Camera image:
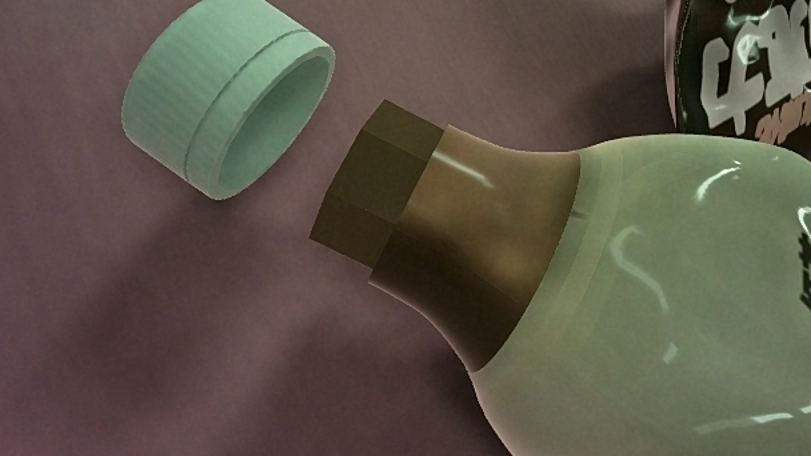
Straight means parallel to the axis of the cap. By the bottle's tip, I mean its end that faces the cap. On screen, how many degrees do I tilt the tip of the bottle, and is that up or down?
9°, up
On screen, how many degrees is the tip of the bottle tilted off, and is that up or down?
9°, down
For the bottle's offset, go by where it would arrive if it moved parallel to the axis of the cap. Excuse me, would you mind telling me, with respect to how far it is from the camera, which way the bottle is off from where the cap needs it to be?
Too near the camera
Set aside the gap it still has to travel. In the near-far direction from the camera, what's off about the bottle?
It's too near the camera.
